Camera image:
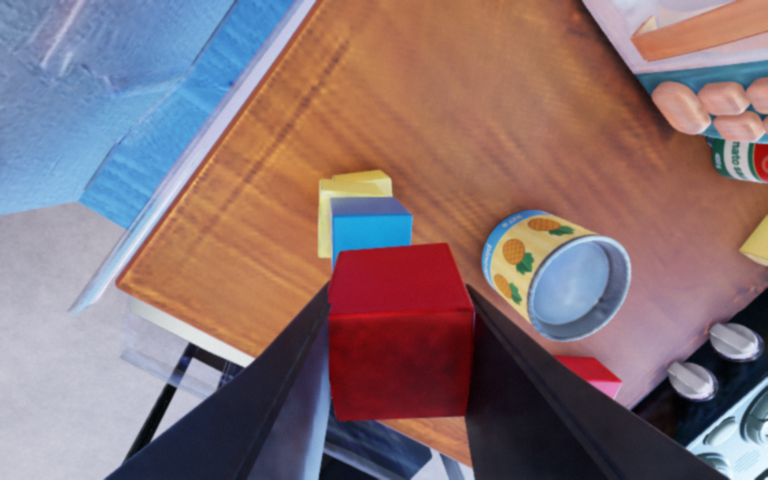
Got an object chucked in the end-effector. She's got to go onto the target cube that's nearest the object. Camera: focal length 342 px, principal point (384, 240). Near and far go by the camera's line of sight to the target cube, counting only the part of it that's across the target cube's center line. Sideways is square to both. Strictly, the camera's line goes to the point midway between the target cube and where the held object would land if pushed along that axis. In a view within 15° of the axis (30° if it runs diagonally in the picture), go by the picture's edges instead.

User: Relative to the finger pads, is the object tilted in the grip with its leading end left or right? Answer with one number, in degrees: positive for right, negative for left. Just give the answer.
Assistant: 0
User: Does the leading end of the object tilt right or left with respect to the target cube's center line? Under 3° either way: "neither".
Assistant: right
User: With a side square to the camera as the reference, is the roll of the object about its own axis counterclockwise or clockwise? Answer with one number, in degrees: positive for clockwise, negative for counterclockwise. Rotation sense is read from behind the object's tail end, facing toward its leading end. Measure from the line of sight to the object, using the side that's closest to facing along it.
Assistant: -1
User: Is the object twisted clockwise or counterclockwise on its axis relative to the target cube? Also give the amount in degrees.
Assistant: counterclockwise, 6°
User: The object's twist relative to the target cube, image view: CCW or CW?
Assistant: CCW
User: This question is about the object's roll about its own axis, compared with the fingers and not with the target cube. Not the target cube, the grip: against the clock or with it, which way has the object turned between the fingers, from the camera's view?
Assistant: against
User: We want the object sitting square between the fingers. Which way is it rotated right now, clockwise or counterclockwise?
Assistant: Right now it's rotated counterclockwise, by 7°.
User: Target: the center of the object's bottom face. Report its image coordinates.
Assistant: (396, 292)
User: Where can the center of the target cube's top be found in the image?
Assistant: (372, 253)
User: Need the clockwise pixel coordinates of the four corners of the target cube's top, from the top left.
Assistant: (331, 215), (413, 213), (408, 286), (333, 291)
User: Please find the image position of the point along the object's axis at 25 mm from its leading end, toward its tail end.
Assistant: (399, 356)
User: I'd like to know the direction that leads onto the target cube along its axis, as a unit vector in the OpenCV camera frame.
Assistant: [-0.19, -0.34, 0.92]
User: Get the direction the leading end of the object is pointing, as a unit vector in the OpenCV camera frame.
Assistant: [0.00, -0.42, 0.91]
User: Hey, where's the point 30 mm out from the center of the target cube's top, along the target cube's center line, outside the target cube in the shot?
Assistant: (389, 292)
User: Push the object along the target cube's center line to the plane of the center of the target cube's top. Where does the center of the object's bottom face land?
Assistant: (377, 252)
